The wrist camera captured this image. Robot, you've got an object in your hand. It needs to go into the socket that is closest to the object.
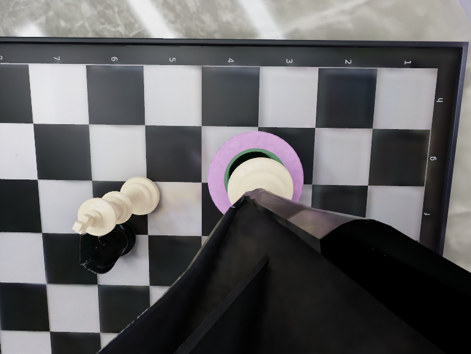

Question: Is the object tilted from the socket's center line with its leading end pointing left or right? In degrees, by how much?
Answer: Hard to tell from this view: somewhere between 8° left and 23° right. I'd look again from closer, or from another side.
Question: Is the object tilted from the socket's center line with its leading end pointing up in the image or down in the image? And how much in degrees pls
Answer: Unclear from this view: probably between 17° up and 13° down. I'd look again from closer, or from another side.
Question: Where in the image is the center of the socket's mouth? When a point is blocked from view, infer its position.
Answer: (255, 180)
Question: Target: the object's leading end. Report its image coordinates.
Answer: (259, 187)
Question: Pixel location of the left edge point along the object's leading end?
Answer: (227, 188)
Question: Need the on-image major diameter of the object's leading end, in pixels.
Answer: 64 px
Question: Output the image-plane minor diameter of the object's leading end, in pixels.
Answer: 59 px
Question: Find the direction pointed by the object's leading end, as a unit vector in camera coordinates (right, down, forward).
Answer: [-0.01, -0.30, 0.96]
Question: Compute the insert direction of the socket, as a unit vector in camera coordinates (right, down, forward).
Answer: [0.01, -0.12, 0.99]
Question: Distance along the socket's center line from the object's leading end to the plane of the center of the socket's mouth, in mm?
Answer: Hard to tell when looking along the axis: about 17 to 29 mm. A look from the side would help.
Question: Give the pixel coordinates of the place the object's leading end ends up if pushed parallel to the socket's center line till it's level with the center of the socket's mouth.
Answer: (256, 180)
